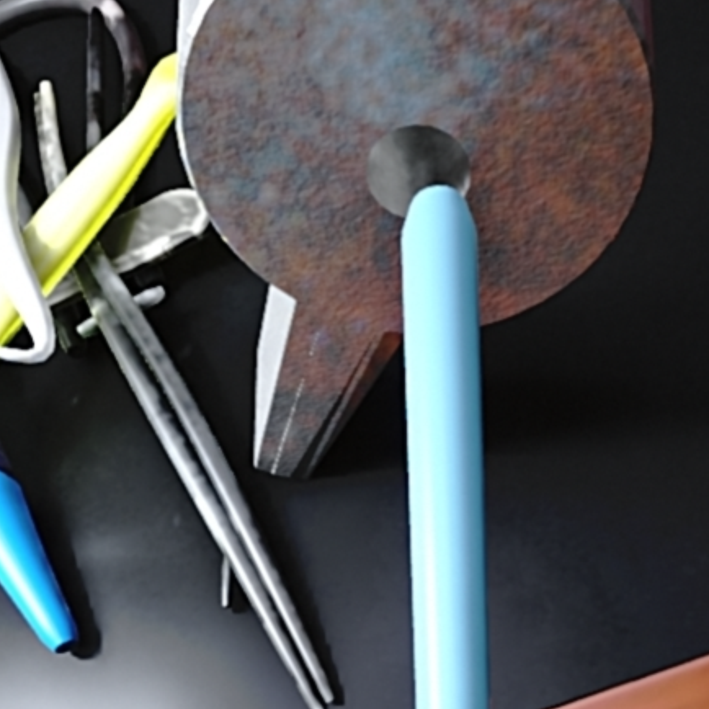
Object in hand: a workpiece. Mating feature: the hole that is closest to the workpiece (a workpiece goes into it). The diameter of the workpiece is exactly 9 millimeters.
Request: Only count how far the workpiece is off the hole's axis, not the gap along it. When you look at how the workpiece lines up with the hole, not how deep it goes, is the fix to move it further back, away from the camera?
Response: Yes
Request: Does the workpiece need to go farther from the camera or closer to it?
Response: Farther from the camera, by 3 mm.
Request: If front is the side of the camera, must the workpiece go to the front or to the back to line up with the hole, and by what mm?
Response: To the back, 3 mm.
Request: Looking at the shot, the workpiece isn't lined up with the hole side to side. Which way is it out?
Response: Right
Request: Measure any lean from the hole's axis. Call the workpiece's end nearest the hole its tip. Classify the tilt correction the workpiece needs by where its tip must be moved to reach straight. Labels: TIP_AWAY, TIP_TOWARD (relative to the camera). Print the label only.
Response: TIP_AWAY
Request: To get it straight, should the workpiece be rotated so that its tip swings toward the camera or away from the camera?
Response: Away from the camera
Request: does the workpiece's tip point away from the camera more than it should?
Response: no
